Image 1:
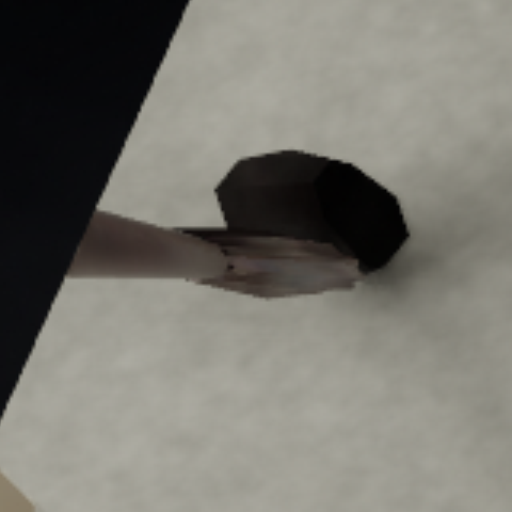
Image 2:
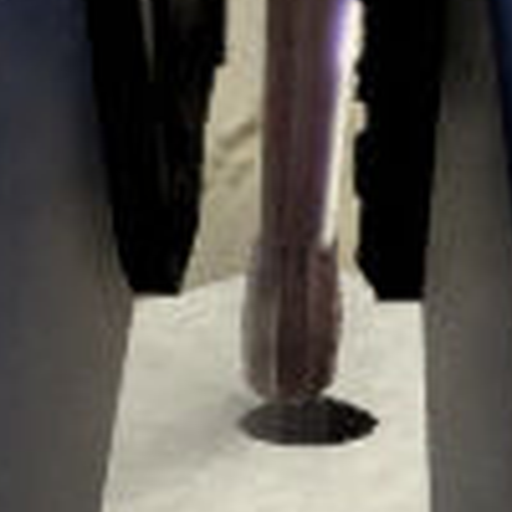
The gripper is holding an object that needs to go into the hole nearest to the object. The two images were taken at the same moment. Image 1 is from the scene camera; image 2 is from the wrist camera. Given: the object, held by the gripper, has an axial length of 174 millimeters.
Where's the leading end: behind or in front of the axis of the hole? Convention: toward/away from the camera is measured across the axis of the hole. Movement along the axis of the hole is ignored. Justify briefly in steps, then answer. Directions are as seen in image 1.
Image 1: leading end at [319, 264], hole at [310, 219]
Image 2: leading end at [289, 396], hole at [307, 420]
Let g be the gap along the axis, d the offset away from image 1's camera, and s the offset downward in image 1
s ≈ 2.5 mm
In image 1 it looks -0.3 mm out along the axis: 0.42 g + 0.91 d - 0.01 s = -0.3
In image 2 it looks 2.1 mm out along the axis: 0.78 g + 0.21 d + 0.59 s = 2.1
Solving: g = 1.0 mm, d = -0.8 mm
Final answer: In front

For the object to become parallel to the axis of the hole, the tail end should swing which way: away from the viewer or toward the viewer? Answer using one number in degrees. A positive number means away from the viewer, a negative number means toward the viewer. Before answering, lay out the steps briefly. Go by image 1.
Leading end at [319, 264]
20 mm back along its center line: [165, 259]
If it were straight, that would be at [162, 278]
The difference has a component of 4.1 px toward the viewer
At about 16.97 px/mm, that's 4.1 / 16.97 = 0.2 mm
Its tail end leans asin(0.2 / 20) = 1° that way, so its leading end points away from the viewer
Final answer: 1

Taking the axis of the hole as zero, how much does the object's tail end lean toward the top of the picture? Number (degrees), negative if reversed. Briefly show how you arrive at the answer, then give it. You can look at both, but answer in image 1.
Leading end at [319, 264]
20 mm back along its center line: [165, 259]
If it were straight, that would be at [162, 278]
The difference has a component of 18.3 px toward the top of the picture
At about 18.78 px/mm, that's 18.3 / 18.78 = 1.0 mm
Its tail end leans asin(1.0 / 20) = 3° that way, so its leading end points toward the bottom of the picture
Final answer: 3

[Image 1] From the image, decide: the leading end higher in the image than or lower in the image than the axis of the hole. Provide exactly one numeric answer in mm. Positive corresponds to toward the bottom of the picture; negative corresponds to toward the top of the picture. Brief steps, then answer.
Leading end at [319, 264], hole at [310, 219]
Gap along the axis ≈ 1.0 mm
Pushed straight in, it lands at [326, 263]
Its miss has a component of 45.0 px toward the bottom of the picture
Scale that way ≈ 18.12 px/mm
Offset = 45.0 / 18.12 = 2.5 mm
Final answer: 2.5

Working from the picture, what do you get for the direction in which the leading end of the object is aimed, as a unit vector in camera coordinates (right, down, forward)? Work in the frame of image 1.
[0.49, 0.01, 0.87]

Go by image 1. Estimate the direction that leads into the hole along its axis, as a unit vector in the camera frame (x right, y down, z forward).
[0.49, -0.04, 0.87]

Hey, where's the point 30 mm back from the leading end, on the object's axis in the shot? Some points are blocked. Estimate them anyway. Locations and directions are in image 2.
[291, 91]

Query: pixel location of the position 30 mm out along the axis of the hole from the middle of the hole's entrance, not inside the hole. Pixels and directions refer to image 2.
[310, 106]

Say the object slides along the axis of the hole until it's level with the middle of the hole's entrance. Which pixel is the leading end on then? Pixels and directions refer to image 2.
[289, 405]

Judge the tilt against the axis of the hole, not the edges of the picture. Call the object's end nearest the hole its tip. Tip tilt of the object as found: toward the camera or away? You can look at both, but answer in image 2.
As found, the tip is tilted 3° away from the camera.

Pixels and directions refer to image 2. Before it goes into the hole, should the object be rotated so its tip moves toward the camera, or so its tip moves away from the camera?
It should be rotated so its tip moves toward the camera.
